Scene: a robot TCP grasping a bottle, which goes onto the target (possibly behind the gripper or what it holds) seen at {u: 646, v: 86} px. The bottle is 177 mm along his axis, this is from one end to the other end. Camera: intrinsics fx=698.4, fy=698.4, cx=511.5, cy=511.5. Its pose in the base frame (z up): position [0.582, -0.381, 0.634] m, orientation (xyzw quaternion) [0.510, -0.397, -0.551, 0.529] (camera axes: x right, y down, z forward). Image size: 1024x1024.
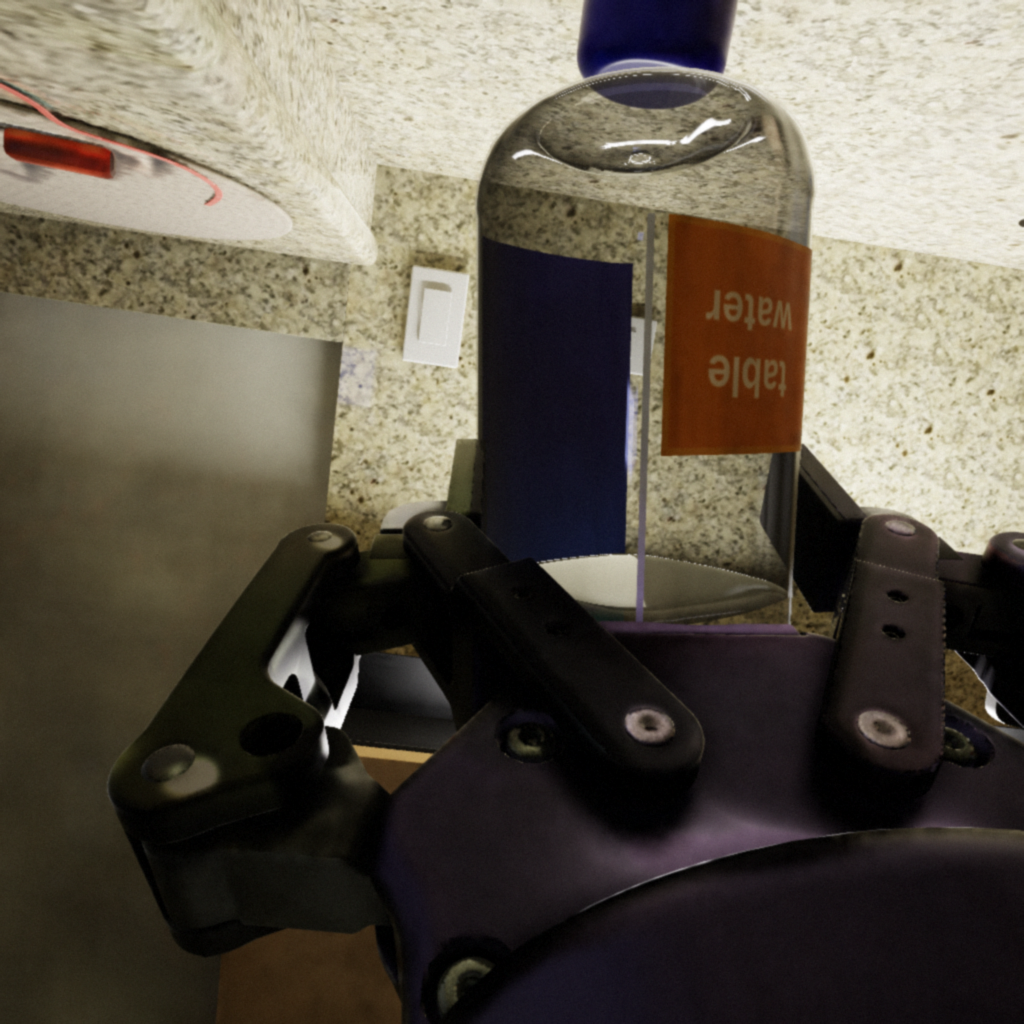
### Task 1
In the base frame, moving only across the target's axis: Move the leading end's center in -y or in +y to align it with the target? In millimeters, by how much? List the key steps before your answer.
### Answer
Move right ≈ -0.4 mm, along [0.20, -0.98, 0.00]
Move away from the camera ≈ 0.1 mm, along [-0.98, -0.20, 0.00]
y: -0.4 × -0.98 + 0.1 × -0.2 = 0.4 mm
So: +y, 0.4 mm

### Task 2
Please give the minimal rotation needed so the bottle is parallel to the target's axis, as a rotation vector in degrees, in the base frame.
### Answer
[-8, -3, 0]

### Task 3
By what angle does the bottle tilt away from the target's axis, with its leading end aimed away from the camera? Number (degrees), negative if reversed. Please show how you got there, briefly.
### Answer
If it were straight, the bottle would be seen about 70° from end-on
It's seen about 69° from end-on
Its back end leans 70 - 69 = 1° towards the camera, so its leading end points away from the camera
So: 1

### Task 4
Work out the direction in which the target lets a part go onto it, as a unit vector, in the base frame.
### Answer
[0.00, 0.00, -1.00]

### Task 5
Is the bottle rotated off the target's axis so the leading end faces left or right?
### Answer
Left

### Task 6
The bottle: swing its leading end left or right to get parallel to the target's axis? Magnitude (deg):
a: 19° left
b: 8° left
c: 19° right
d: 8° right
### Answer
d

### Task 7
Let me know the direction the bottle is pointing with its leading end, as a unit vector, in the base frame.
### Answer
[-0.05, 0.13, -0.99]
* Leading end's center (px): (641, 127)
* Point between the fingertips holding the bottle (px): (619, 468)
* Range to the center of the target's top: 17.2 cm
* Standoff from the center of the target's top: 8.0 mm
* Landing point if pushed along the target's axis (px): (648, 86)
